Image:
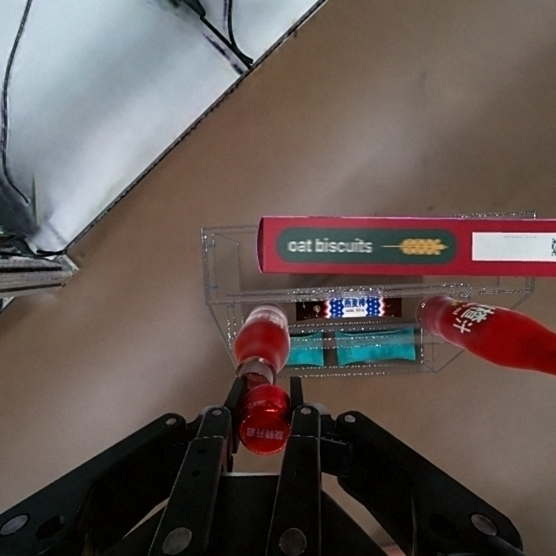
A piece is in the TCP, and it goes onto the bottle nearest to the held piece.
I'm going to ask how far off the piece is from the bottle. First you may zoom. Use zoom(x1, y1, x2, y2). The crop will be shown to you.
zoom(230, 340, 340, 450)
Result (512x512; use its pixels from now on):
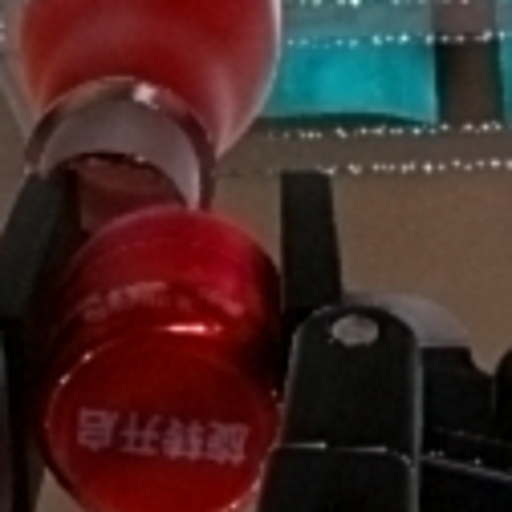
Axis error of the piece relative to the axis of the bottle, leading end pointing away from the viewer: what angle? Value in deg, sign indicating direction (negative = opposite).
-6
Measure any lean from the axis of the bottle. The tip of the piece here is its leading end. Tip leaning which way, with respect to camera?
Toward the camera.
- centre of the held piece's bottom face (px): (173, 309)
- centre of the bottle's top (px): (105, 235)
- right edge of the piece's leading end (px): (288, 327)
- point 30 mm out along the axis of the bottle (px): (72, 382)
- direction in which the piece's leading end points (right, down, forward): [0.01, -0.17, 0.99]
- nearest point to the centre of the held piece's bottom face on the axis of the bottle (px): (91, 299)
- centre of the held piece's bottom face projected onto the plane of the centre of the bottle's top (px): (179, 245)
